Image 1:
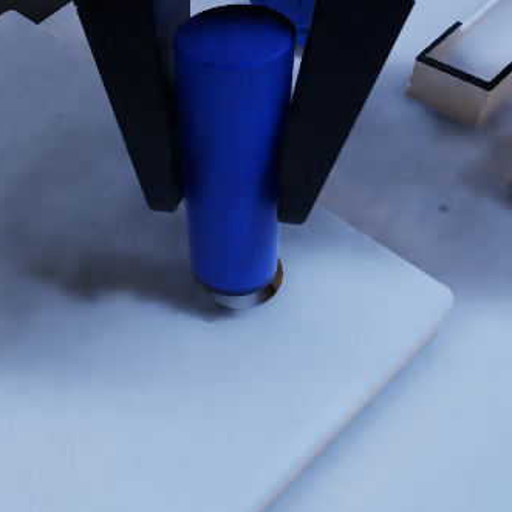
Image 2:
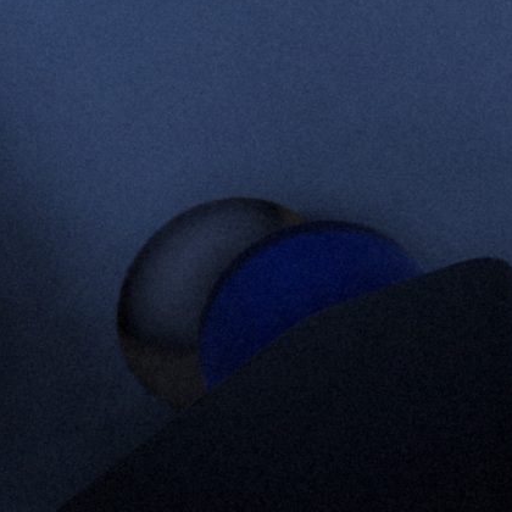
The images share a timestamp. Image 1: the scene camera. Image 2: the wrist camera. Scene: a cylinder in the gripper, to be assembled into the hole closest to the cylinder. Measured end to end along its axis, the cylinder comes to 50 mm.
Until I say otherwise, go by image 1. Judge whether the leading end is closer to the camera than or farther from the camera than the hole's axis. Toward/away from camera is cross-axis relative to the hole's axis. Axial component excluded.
closer

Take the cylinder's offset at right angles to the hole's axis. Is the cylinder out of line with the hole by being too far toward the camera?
Yes

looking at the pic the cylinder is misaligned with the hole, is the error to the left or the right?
to the left

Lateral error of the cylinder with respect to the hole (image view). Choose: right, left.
Left

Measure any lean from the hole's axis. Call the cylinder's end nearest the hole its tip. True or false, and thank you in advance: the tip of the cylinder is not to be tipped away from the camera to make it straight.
False

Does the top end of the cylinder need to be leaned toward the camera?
Yes

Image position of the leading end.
x=232, y=263

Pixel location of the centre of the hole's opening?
x=239, y=270

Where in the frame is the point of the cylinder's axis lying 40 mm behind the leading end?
x=233, y=93

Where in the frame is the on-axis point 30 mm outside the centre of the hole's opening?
x=237, y=181

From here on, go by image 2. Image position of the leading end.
x=317, y=332

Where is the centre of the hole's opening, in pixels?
x=233, y=310

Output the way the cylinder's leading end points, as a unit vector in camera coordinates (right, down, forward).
[-0.17, -0.30, 0.94]

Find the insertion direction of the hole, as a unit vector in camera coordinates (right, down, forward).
[-0.29, -0.22, 0.93]

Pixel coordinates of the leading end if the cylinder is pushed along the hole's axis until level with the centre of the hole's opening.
x=278, y=289

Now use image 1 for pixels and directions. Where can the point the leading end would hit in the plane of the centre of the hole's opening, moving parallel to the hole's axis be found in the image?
x=233, y=285
